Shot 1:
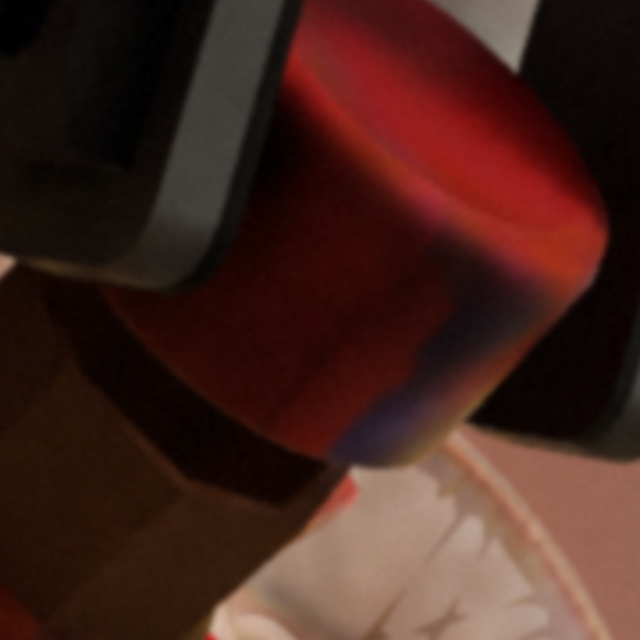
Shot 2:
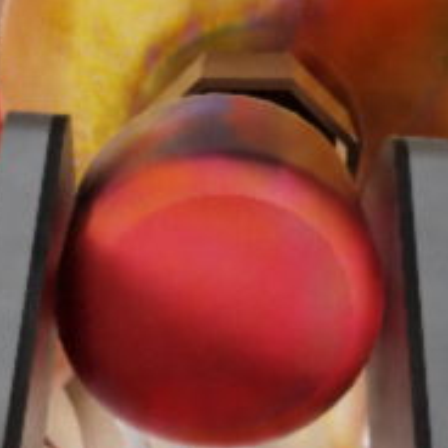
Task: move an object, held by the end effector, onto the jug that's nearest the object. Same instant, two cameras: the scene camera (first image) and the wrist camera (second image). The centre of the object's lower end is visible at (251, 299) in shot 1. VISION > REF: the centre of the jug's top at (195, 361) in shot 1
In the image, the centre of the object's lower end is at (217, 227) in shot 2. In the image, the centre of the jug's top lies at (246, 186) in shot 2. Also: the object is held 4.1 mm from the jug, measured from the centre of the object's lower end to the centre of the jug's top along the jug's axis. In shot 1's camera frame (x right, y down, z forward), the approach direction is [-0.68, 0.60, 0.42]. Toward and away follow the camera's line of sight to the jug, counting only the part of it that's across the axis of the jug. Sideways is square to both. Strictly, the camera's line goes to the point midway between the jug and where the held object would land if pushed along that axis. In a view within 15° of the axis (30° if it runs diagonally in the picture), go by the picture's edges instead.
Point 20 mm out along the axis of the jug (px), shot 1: (374, 190)
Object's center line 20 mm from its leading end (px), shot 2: (222, 307)
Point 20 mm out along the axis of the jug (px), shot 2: (244, 244)
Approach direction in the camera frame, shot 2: [0.00, -0.21, 0.98]
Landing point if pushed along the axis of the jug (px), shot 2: (218, 216)
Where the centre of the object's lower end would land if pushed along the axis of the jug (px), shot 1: (216, 332)
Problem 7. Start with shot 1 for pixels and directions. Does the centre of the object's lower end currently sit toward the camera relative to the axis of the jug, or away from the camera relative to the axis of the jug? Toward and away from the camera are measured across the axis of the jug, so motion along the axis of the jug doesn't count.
Away
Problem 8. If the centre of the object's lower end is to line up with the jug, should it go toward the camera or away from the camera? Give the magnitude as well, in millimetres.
Toward, 5 mm
